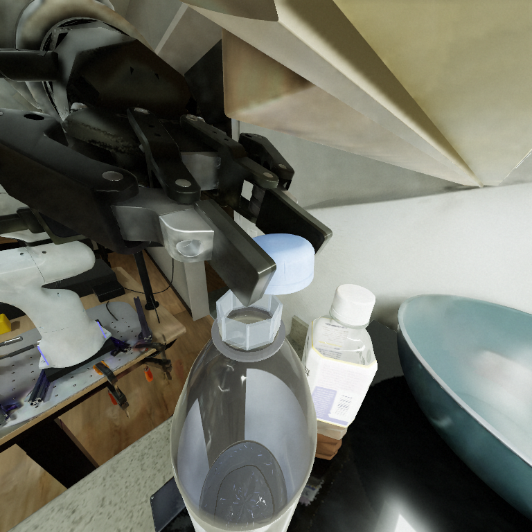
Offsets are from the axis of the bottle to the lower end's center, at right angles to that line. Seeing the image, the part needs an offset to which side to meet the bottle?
The left
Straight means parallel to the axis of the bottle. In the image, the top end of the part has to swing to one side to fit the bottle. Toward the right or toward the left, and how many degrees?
Toward the right, 7°
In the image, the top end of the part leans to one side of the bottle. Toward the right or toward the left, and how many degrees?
Toward the left, 7°
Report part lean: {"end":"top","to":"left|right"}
{"end":"top","to":"left"}
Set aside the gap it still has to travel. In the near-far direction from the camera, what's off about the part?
It's too far from the camera.
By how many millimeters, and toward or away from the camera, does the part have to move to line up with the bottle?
11.4 mm toward the camera.
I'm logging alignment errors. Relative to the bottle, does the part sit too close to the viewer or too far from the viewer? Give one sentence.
It sits too far from the viewer.
